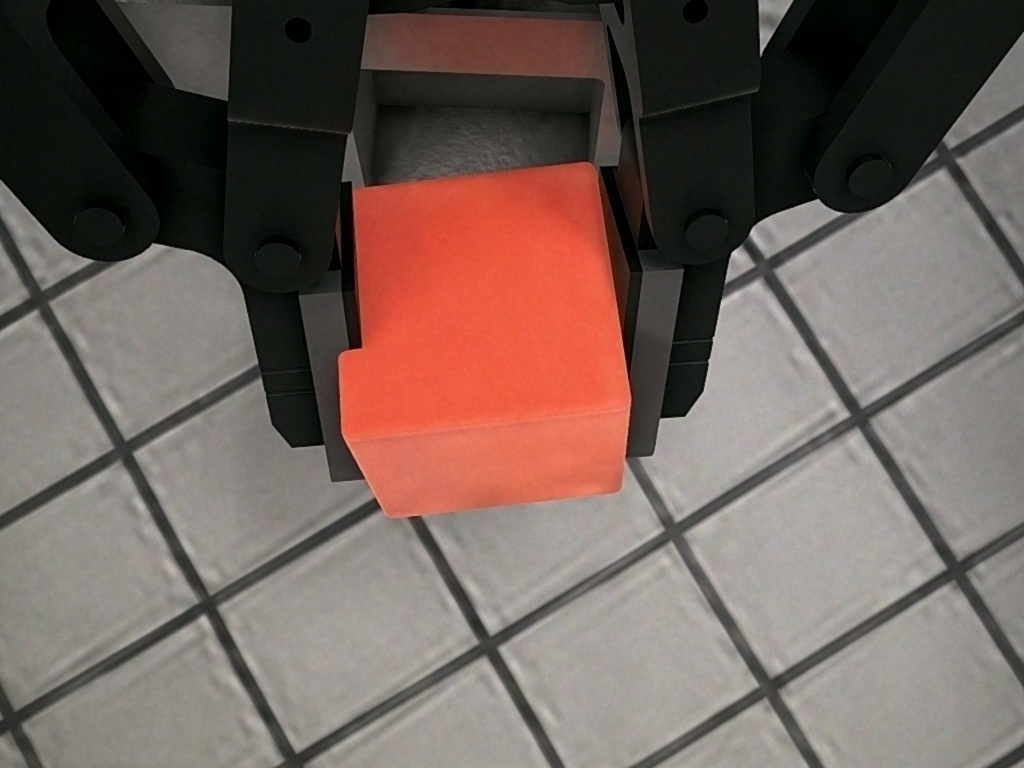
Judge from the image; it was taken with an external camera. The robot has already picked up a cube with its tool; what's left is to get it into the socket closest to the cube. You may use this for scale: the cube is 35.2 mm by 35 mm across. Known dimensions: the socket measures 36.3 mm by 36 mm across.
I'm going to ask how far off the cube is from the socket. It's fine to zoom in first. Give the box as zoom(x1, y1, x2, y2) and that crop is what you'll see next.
zoom(190, 0, 770, 580)
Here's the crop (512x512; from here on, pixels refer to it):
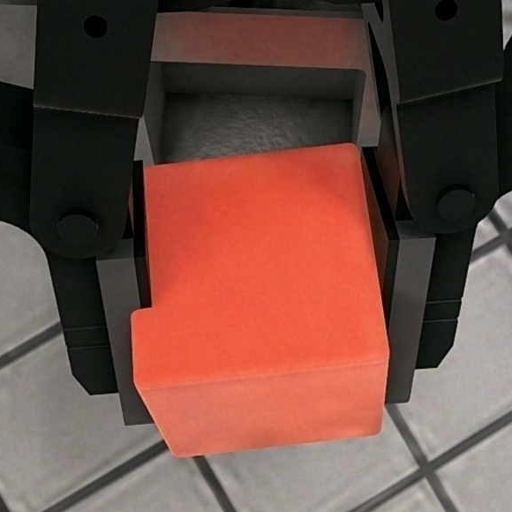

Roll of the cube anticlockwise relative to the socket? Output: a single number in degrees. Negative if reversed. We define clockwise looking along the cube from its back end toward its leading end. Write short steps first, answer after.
Across its leading end, its midline runs from (143,223) to (356,198)
Matched to the socket, that would run from (142,220) to (356,202)
So it's rolled about 3° anticlockwise
So: 3

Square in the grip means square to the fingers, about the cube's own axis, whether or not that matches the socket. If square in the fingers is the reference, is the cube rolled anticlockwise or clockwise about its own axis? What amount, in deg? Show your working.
Across its leading end, its midline runs from (143,223) to (356,198)
Square in the fingers, that would run from (142,217) to (355,204)
So it's rolled about 6° anticlockwise
So: 6 deg anticlockwise

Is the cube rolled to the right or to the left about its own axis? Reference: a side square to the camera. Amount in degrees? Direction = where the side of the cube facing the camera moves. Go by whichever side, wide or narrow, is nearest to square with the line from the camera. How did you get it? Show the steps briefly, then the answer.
Across its leading end, its midline runs from (143,223) to (356,198)
Square to the camera, that would run from (143,221) to (356,200)
So it's rolled about 2° to the left
So: 2 deg left

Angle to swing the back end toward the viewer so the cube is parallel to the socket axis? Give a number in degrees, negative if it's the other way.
-3

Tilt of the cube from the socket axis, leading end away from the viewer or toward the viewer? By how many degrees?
3 deg away

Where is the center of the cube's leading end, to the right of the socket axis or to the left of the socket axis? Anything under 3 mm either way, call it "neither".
neither

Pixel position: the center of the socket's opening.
(251,128)

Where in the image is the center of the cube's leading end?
(250,211)

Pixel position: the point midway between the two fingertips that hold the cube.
(261,348)

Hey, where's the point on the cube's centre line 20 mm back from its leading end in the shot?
(261,321)

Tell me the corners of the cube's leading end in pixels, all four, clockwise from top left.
(122,165), (357,138), (355,249), (161,271)

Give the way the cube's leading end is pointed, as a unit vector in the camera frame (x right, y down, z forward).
[-0.10, -0.91, 0.39]

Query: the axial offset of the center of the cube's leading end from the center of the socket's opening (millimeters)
15.9

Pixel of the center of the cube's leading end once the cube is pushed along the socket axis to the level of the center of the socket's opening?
(255,127)

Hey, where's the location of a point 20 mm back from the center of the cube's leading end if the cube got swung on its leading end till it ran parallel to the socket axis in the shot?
(243,324)
